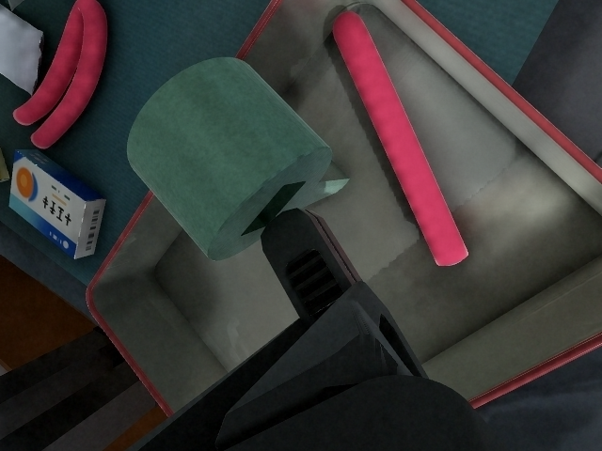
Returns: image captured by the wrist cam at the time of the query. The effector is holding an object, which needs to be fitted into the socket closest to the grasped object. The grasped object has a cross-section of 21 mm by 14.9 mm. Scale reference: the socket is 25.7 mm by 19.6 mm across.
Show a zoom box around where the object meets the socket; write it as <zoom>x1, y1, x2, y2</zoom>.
<zoom>200, 120, 410, 330</zoom>
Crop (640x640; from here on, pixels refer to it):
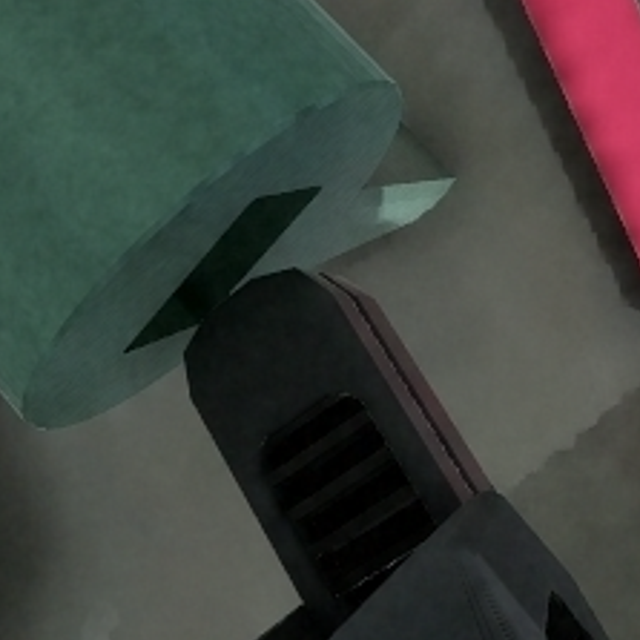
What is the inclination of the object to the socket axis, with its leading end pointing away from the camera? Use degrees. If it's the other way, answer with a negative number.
7
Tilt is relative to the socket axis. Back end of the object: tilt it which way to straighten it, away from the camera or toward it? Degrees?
Away from the camera, 7°
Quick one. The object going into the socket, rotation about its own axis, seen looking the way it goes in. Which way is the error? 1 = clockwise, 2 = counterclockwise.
1
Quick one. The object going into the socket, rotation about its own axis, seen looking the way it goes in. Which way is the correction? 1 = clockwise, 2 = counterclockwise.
2
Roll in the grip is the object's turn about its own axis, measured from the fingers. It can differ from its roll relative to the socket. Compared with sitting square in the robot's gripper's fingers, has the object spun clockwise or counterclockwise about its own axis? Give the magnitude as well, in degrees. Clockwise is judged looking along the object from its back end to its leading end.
Clockwise, 1 degree
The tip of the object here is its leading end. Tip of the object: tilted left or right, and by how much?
Right by 11°
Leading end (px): [256, 299]
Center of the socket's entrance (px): [225, 267]
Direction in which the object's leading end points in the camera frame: [-0.50, -0.83, 0.27]
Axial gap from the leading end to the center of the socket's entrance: 5 mm
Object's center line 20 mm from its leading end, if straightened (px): [371, 425]
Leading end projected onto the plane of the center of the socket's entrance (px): [227, 266]
